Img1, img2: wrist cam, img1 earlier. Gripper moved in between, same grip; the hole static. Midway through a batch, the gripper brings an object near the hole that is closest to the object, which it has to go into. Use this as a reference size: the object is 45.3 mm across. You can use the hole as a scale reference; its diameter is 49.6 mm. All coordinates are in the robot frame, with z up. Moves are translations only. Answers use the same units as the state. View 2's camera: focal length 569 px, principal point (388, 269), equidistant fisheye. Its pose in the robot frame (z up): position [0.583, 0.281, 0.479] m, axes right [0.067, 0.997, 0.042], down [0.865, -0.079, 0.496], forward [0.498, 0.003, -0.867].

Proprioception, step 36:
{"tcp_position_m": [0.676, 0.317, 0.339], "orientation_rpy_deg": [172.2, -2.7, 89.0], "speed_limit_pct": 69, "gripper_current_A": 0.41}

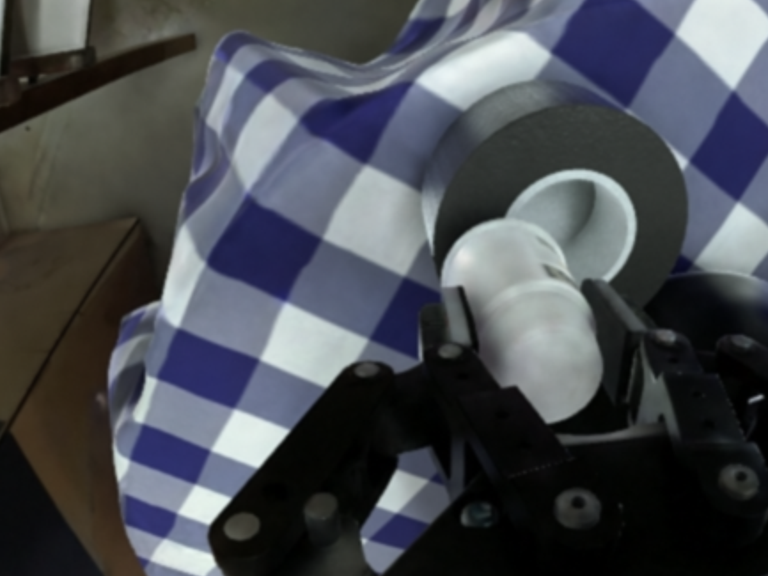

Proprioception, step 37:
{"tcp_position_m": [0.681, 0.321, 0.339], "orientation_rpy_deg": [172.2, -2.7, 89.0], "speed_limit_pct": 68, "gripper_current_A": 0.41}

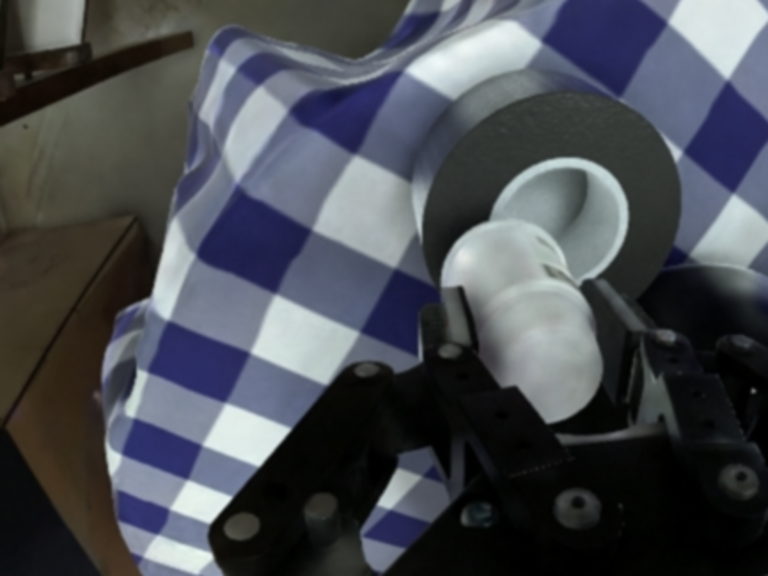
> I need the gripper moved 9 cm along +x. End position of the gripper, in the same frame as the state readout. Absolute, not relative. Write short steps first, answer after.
Now at [0.681, 0.321, 0.339]
Move by [0.090, 0.000, 0.000]
x: 0.681 + 0.090 = 0.771
y: 0.321 + 0.000 = 0.321
z: 0.339 + 0.000 = 0.339
Final answer: [0.771, 0.321, 0.339]
